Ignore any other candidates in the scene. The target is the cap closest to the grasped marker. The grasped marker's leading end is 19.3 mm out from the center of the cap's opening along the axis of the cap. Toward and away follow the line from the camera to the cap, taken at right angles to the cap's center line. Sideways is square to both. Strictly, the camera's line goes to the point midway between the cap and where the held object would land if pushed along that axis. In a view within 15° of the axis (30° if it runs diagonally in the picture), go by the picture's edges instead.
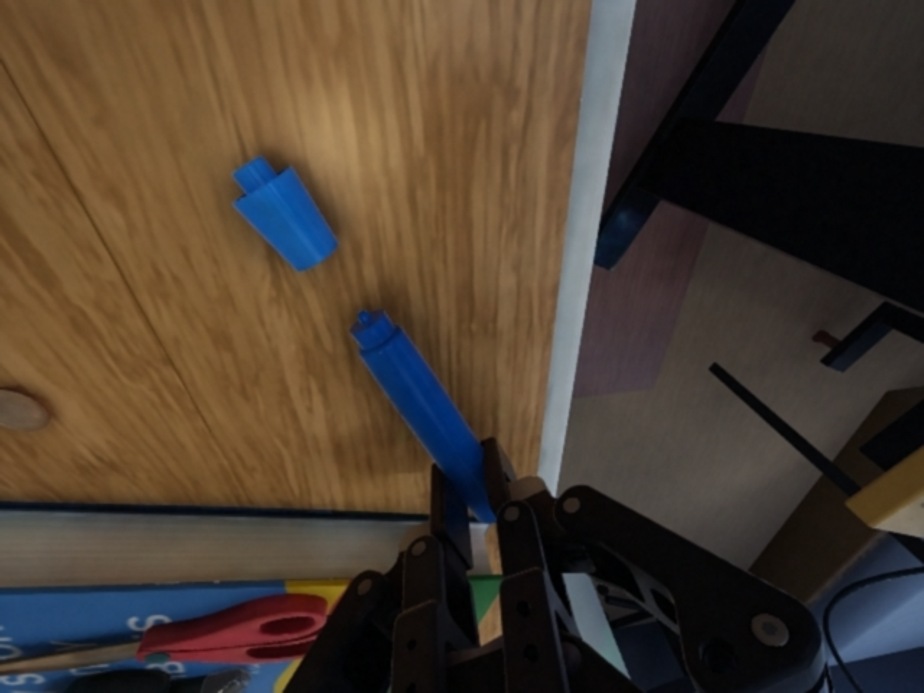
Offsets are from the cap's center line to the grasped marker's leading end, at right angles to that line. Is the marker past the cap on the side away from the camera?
No

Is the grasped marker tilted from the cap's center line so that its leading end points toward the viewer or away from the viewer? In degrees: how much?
Away, 5°

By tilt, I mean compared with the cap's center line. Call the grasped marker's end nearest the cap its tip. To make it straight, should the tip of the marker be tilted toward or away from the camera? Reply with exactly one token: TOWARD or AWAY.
TOWARD

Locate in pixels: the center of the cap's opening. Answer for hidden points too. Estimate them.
[317, 256]

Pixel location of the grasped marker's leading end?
[360, 311]

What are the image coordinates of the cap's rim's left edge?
[298, 269]

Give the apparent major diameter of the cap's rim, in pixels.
46 px

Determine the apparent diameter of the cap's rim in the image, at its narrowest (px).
10 px

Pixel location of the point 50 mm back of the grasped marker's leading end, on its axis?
[436, 421]

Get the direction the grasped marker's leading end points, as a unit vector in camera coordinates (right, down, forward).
[-0.44, -0.77, -0.47]

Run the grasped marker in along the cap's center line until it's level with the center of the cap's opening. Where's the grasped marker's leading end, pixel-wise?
[319, 259]
